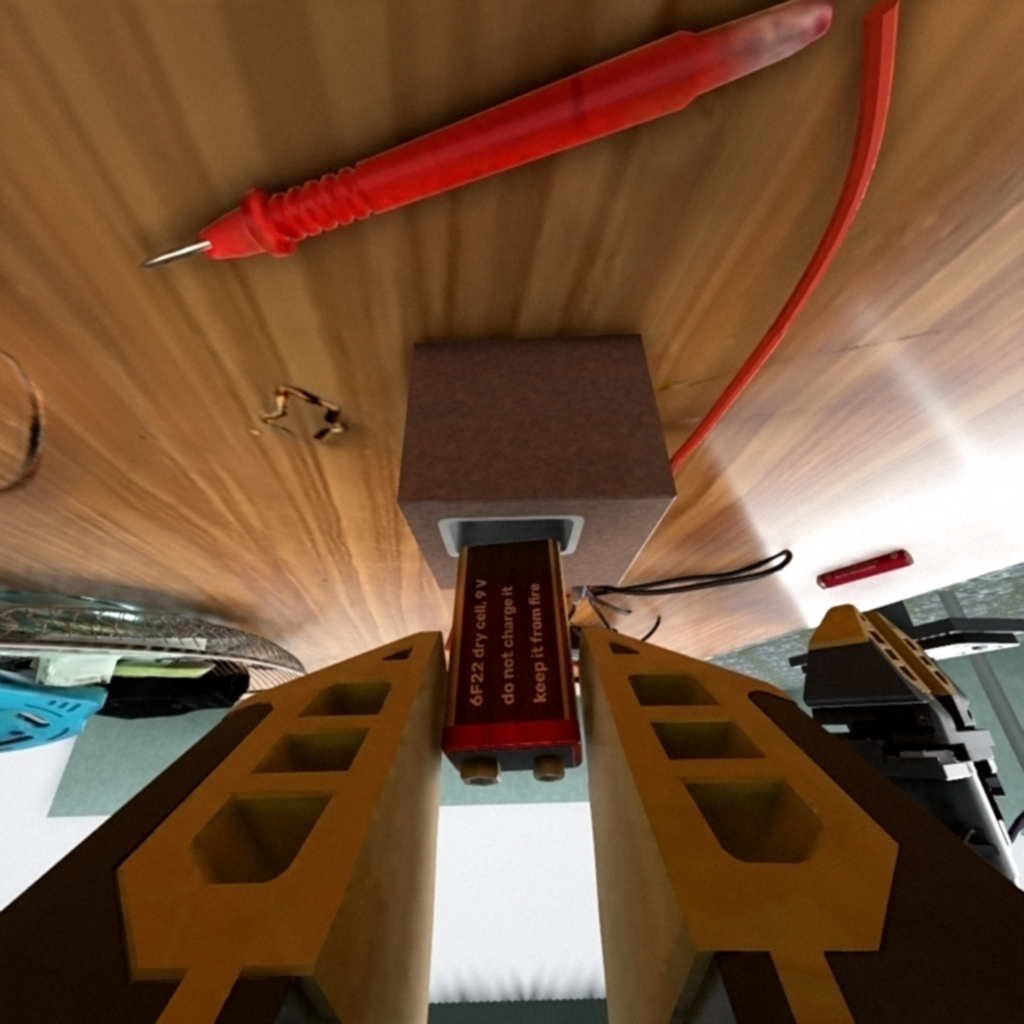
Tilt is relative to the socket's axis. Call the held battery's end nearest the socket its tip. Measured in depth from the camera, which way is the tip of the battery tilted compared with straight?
Away from the camera
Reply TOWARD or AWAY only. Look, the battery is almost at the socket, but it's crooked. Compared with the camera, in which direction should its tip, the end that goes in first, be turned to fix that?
TOWARD
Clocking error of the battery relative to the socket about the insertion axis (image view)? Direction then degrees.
CCW 7 deg
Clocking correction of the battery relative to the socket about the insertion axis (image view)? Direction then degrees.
CW 7 deg
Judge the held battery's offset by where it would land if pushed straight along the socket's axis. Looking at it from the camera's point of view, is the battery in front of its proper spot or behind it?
behind
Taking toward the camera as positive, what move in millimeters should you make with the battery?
6.1 mm
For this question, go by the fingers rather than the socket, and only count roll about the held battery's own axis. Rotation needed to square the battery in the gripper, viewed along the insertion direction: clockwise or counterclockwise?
Clockwise
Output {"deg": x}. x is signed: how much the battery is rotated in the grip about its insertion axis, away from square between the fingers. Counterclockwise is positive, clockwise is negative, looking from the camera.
{"deg": 7}
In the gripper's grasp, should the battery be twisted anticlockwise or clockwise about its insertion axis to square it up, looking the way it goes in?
Clockwise
